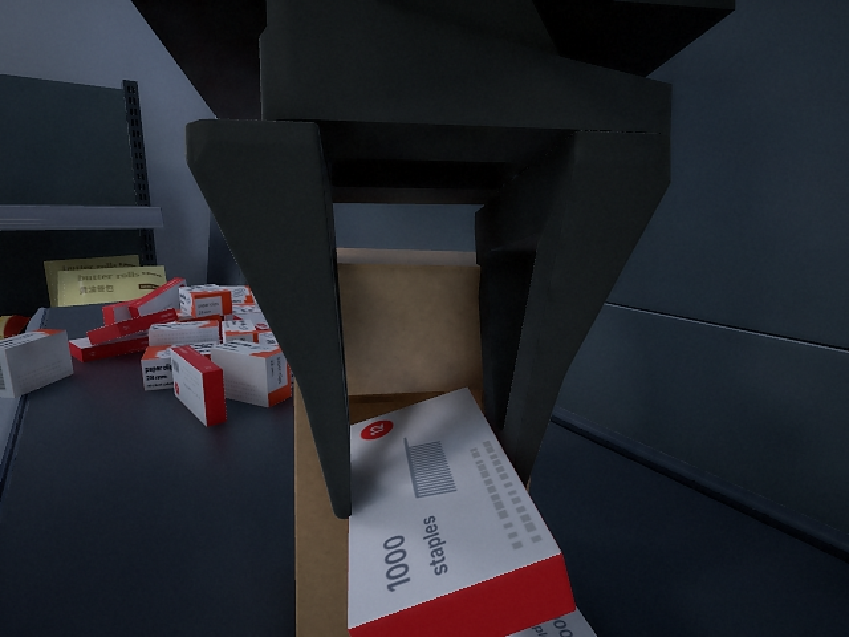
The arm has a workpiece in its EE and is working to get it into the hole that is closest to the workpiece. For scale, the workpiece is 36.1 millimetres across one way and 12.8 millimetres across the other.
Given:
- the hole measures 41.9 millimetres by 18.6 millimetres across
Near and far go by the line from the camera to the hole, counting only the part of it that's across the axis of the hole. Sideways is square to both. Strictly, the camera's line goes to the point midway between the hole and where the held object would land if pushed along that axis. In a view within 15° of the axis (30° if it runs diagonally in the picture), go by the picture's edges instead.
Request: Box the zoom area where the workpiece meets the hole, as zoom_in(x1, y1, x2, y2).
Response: zoom_in(180, 260, 540, 620)
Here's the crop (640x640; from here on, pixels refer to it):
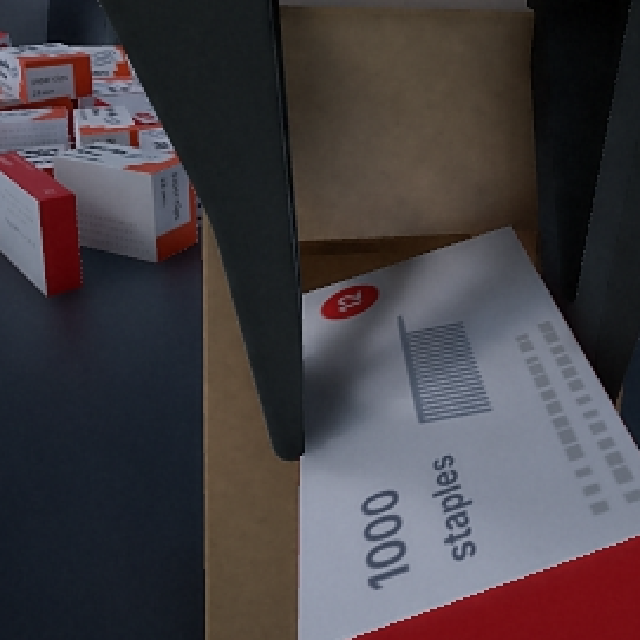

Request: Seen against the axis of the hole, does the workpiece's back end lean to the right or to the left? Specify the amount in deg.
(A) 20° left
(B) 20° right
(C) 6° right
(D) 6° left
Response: D

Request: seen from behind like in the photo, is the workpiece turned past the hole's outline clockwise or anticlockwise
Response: anticlockwise

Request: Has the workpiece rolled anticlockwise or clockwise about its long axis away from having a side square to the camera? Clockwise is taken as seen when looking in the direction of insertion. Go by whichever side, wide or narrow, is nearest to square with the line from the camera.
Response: Anticlockwise

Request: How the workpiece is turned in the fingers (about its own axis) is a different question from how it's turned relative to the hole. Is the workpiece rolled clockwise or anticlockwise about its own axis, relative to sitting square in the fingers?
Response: Anticlockwise

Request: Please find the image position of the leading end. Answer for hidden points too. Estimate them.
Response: [417, 292]

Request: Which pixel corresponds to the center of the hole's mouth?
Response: [415, 287]

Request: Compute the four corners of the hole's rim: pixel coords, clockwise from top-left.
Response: [289, 241], [537, 230], [528, 329], [288, 347]

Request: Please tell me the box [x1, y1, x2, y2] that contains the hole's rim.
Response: [288, 230, 537, 347]

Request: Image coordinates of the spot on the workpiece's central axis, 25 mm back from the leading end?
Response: [440, 378]

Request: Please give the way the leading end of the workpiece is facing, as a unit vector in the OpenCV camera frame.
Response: [-0.14, -0.26, 0.95]

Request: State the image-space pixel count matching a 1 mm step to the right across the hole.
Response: 6.0

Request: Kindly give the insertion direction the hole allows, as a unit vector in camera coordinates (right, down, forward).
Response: [-0.25, -0.23, 0.94]

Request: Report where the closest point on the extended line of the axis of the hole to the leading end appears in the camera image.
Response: [418, 292]

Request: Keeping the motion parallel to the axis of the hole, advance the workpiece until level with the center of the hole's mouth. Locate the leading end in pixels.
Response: [414, 286]
